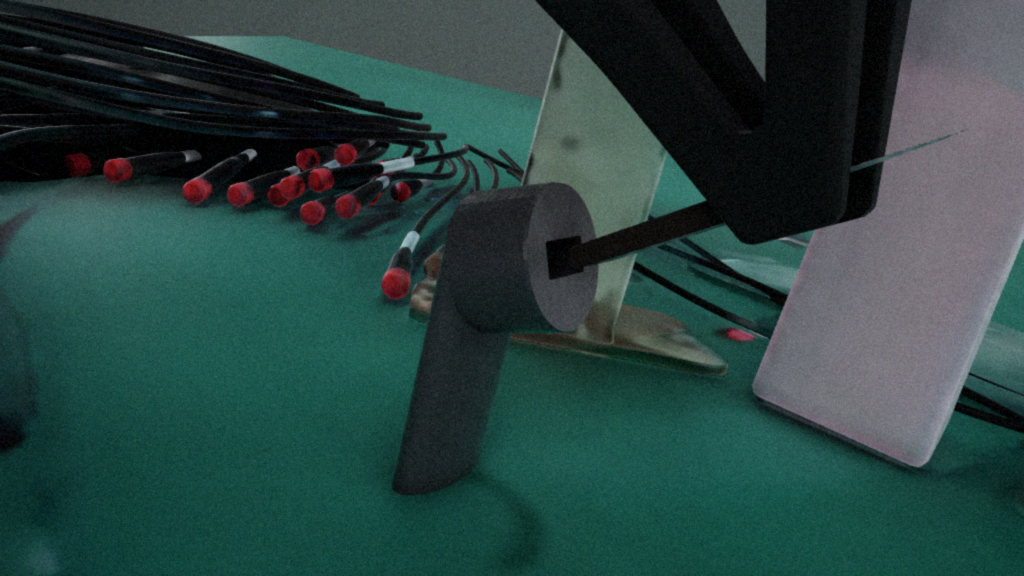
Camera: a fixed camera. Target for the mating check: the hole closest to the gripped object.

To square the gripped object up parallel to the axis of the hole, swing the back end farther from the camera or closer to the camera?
Farther
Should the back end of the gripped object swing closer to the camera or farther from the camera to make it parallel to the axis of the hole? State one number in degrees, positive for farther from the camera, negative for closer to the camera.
+12
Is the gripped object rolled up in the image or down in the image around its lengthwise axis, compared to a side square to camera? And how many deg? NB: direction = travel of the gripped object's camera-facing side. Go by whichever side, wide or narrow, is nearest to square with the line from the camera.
Up, 3°
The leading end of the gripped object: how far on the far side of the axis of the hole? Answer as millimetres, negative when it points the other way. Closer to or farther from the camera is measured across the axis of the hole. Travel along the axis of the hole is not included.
0
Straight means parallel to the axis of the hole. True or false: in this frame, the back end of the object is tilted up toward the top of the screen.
True
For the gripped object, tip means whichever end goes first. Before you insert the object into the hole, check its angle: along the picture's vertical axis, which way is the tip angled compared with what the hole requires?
Down
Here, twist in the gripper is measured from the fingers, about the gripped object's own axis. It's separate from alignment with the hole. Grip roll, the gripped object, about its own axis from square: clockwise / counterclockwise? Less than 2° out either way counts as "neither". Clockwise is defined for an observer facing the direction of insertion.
neither
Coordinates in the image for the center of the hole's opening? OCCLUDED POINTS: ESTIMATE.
(565, 257)
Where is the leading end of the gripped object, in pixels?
(585, 256)
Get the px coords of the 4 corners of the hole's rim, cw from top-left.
(545, 241), (580, 235), (584, 271), (549, 280)
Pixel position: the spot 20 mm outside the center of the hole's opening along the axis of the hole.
(672, 250)
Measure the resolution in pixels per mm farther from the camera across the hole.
2.7
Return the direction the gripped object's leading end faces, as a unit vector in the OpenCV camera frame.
[-0.69, 0.22, 0.68]
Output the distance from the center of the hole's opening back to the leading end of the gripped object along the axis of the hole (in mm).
4 mm
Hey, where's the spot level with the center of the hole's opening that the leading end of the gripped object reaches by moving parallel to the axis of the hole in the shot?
(566, 257)
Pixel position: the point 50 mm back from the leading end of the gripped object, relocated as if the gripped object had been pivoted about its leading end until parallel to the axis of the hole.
(896, 236)
